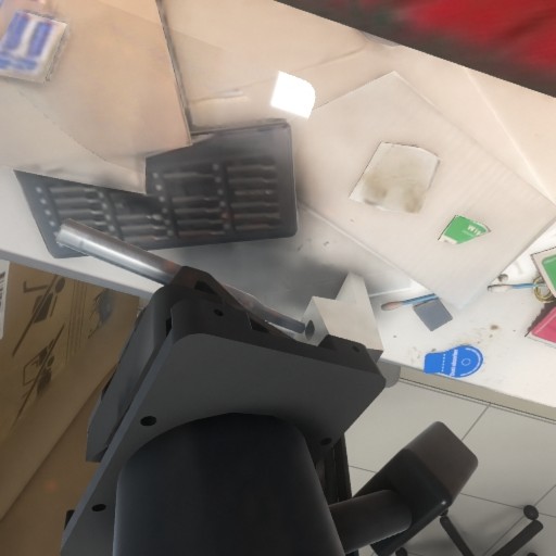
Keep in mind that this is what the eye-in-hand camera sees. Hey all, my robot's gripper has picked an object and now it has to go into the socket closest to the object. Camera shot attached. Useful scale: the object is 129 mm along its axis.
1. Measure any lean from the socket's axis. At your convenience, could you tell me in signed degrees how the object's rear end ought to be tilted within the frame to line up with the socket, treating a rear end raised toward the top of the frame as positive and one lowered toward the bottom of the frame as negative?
-13°
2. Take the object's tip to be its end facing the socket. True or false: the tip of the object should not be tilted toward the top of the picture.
False
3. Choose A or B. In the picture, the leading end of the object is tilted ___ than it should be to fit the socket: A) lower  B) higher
A
